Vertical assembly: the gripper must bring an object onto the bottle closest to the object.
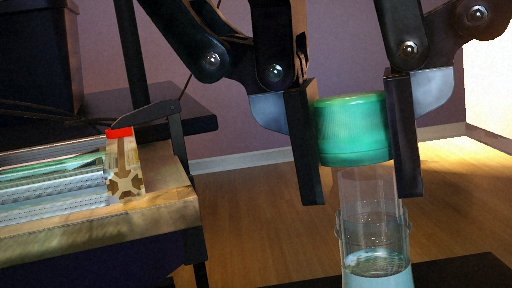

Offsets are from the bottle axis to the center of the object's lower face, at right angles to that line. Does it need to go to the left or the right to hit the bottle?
right
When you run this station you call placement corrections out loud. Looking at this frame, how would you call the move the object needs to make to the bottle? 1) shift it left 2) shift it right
2
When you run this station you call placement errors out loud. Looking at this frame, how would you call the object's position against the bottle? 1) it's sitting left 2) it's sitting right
1
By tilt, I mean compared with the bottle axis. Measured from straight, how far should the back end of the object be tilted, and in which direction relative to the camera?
6°, toward the camera
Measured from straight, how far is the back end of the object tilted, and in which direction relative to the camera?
6°, away from the camera
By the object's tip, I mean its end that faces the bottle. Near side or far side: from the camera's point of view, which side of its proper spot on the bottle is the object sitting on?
Near side
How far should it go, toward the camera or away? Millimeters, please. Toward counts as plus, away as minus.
-3 mm
